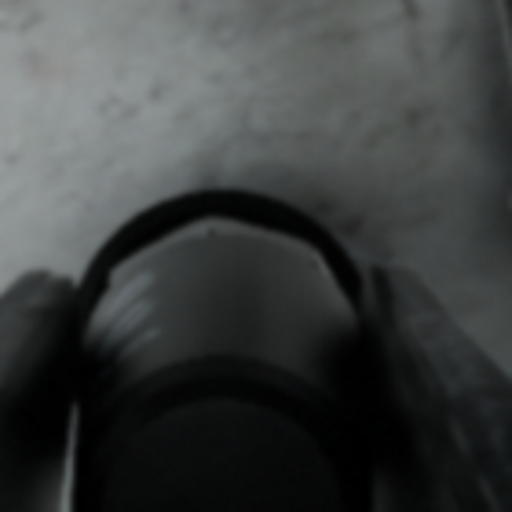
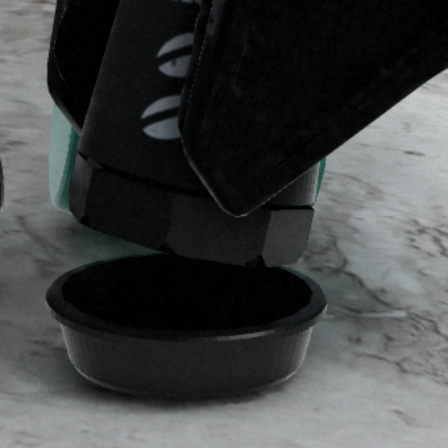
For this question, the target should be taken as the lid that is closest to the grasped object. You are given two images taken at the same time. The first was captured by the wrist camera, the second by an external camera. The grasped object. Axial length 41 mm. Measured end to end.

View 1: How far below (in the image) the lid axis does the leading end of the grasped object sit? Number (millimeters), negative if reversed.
-0.5
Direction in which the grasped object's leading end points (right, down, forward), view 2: [-0.25, 0.95, 0.20]
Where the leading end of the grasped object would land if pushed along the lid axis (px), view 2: (184, 290)
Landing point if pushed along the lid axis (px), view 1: (225, 343)
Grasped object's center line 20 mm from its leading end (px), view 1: (223, 419)
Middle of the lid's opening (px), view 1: (222, 347)
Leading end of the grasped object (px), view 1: (225, 350)
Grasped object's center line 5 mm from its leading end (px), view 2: (192, 197)
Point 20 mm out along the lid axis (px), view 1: (221, 369)
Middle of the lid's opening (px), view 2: (188, 290)
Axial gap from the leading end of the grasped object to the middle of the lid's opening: 7.6 mm
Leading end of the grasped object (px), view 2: (184, 234)
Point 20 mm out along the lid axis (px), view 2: (190, 141)
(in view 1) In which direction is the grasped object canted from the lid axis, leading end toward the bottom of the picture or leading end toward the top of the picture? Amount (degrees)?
12° up
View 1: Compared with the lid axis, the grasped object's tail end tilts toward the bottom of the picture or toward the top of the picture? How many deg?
12° down
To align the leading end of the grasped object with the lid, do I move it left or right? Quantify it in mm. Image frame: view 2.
0.6 mm right
